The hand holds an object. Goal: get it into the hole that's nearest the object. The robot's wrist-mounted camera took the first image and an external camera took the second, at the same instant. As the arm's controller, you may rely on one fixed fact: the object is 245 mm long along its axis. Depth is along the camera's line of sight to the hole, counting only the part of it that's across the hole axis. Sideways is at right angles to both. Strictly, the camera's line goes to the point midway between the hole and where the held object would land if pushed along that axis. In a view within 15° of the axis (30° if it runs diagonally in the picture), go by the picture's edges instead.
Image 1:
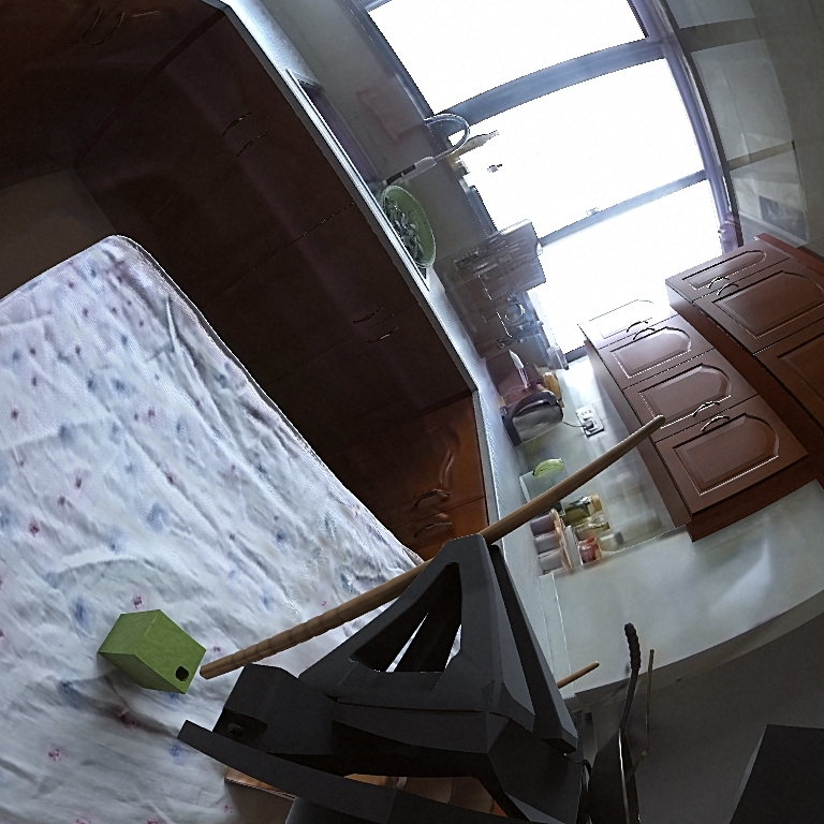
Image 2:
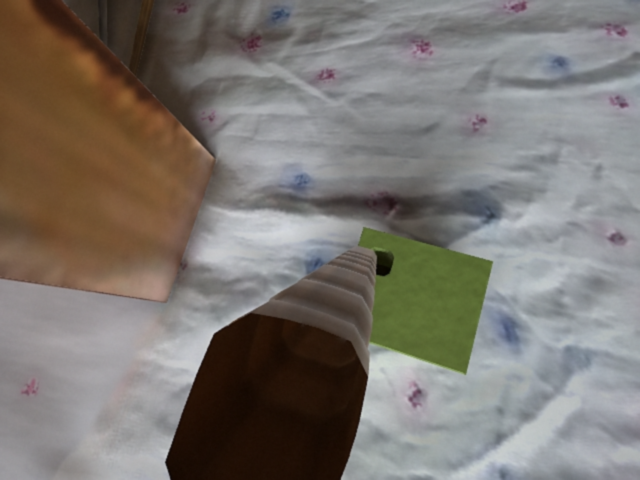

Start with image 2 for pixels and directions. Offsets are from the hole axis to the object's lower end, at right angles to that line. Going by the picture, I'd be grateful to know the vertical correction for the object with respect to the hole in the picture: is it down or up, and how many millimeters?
Up, 2 mm
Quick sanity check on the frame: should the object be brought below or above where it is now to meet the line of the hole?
Above
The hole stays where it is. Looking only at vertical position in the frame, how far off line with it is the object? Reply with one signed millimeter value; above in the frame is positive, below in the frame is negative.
-2 mm
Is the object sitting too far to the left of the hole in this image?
Yes
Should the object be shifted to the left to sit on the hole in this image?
No
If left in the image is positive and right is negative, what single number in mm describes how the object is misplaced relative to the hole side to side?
+4 mm
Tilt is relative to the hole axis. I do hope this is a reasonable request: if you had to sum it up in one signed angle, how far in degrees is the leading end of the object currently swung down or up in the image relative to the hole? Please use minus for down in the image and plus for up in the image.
+14.5°
